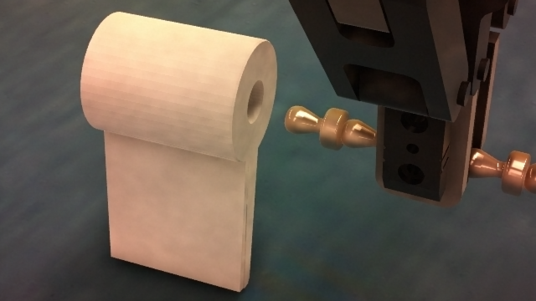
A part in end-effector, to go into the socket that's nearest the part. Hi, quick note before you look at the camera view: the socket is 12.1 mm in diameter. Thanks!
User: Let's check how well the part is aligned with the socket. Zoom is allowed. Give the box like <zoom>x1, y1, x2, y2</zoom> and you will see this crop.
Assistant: <zoom>210, 10, 390, 190</zoom>
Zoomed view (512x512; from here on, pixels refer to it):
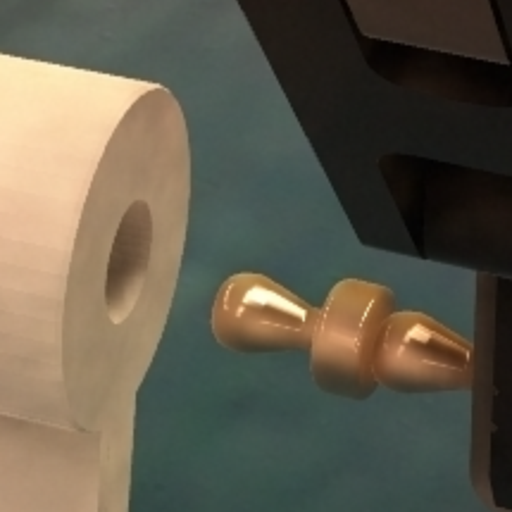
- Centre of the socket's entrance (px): (129, 261)
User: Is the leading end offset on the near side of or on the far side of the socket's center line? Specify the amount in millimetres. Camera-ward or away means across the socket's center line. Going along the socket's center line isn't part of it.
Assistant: 0.1 mm to the far side
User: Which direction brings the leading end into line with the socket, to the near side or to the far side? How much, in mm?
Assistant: 0.1 mm to the near side
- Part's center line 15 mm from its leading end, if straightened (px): (371, 339)
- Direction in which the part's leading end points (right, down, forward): [-0.91, -0.24, 0.33]
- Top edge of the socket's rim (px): (142, 198)
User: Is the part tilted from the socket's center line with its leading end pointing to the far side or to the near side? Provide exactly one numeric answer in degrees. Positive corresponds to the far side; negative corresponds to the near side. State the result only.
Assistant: 3
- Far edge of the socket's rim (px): (147, 265)
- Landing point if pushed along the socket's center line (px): (124, 286)
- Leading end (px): (220, 306)
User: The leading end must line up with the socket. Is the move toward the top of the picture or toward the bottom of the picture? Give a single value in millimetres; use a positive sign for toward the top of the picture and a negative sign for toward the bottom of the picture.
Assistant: 2.5
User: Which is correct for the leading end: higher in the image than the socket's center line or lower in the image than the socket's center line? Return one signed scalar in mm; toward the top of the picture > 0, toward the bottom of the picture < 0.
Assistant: -2.5
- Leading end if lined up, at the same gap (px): (225, 281)
